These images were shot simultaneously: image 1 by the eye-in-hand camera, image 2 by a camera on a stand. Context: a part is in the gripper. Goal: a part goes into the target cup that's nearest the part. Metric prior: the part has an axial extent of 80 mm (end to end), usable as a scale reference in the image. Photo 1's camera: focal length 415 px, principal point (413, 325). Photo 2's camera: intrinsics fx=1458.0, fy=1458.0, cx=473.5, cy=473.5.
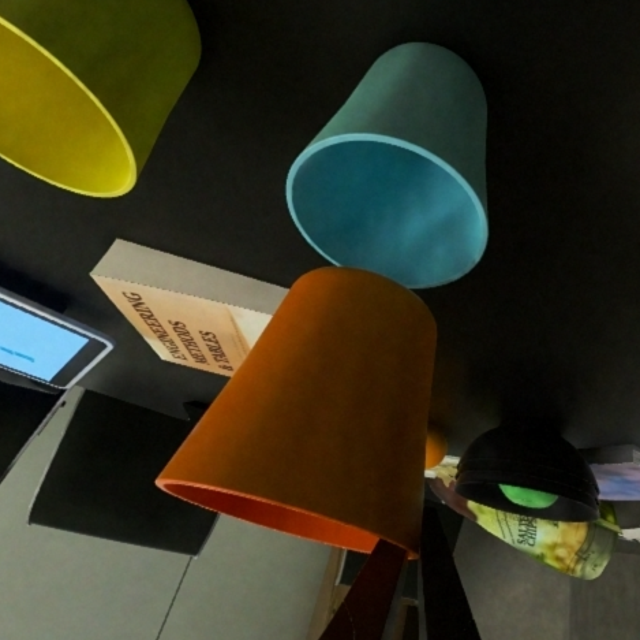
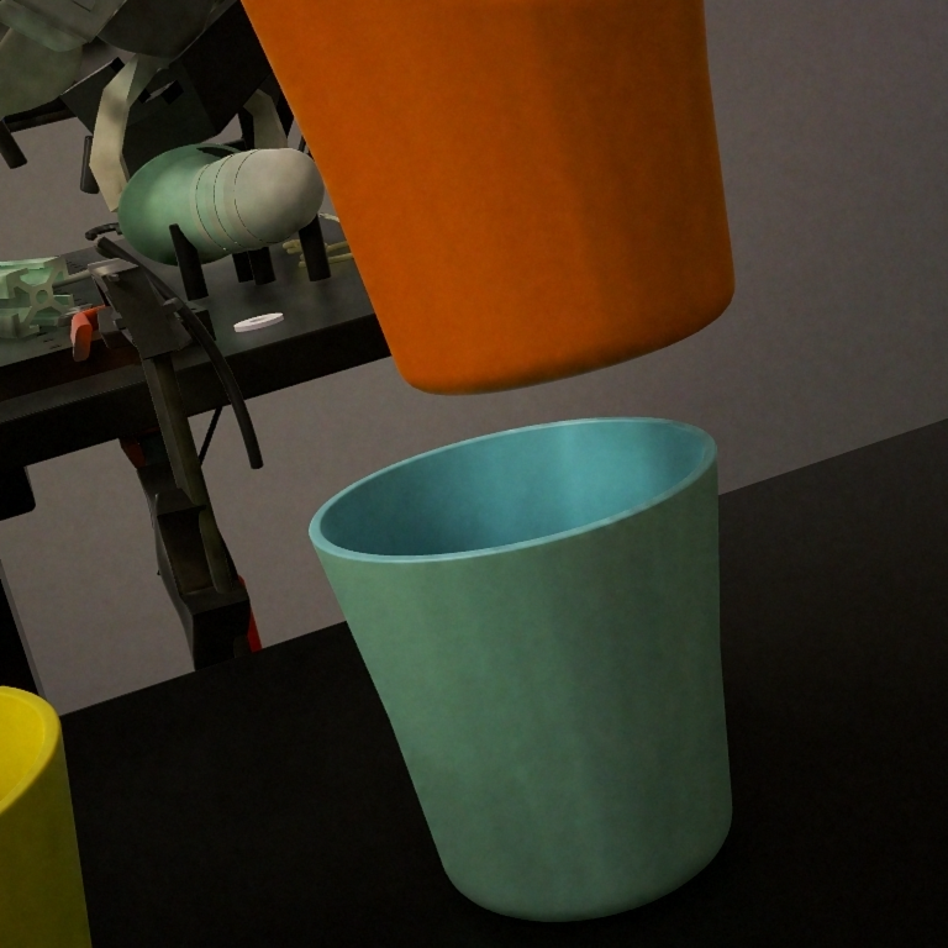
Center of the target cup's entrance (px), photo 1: (385, 226)
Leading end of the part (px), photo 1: (366, 311)
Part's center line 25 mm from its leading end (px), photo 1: (347, 365)
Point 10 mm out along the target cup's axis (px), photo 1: (378, 246)
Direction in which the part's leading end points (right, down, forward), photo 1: [0.22, -0.81, 0.54]
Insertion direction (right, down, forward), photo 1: [0.21, -0.84, 0.49]
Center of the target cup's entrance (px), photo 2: (510, 481)
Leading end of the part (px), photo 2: (571, 350)
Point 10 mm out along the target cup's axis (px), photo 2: (499, 431)
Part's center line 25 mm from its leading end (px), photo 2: (535, 210)
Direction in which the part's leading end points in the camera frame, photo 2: [0.26, 0.94, 0.24]
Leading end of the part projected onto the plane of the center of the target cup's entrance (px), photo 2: (598, 488)
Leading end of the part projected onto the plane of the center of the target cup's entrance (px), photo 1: (381, 262)

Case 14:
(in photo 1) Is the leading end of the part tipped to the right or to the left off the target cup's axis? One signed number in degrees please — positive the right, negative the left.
1

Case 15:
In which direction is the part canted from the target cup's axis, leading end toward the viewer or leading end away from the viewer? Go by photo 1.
Away

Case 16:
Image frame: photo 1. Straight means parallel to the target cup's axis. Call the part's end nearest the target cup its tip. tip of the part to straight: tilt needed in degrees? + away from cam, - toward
-3°

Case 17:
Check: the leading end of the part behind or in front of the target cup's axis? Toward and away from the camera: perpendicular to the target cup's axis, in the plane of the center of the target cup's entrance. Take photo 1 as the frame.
Behind

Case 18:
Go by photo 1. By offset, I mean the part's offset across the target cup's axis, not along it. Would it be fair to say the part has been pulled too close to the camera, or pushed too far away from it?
pushed

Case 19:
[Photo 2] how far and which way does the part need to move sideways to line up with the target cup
16 mm left

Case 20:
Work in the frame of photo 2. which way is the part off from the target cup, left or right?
right
